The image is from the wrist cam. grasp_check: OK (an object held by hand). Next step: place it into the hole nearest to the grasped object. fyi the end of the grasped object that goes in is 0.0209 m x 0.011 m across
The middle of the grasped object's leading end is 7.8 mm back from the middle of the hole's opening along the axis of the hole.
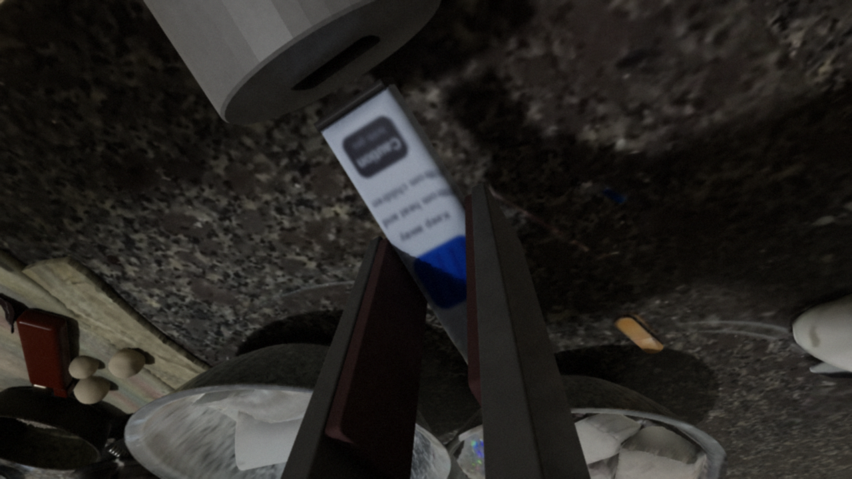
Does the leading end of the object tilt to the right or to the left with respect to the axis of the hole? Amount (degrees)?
Left, 0.8°

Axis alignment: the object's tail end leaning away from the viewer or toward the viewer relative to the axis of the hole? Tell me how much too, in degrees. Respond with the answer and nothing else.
Away, 0.7°

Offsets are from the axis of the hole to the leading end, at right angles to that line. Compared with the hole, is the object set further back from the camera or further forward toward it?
Further back

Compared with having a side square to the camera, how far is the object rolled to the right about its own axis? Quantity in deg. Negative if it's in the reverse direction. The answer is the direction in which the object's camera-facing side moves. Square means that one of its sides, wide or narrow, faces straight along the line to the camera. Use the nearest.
-20.4

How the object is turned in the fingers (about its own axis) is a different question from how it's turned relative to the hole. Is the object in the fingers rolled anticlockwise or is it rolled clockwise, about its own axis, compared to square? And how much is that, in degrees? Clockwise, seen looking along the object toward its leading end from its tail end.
Anticlockwise, 0.6°

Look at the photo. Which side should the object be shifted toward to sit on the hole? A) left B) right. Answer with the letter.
B

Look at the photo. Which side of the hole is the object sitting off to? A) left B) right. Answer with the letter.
A

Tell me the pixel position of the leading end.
(353, 100)

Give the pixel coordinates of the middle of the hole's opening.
(336, 64)

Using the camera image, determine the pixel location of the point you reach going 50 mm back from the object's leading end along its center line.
(456, 272)

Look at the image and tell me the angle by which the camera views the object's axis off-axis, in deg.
82.9°

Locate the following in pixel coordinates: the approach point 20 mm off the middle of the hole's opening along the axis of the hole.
(382, 144)

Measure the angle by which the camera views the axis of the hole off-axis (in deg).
77.6°

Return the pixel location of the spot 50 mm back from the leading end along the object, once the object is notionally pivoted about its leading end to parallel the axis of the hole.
(454, 275)

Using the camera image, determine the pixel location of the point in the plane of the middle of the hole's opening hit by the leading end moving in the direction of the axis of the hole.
(335, 69)
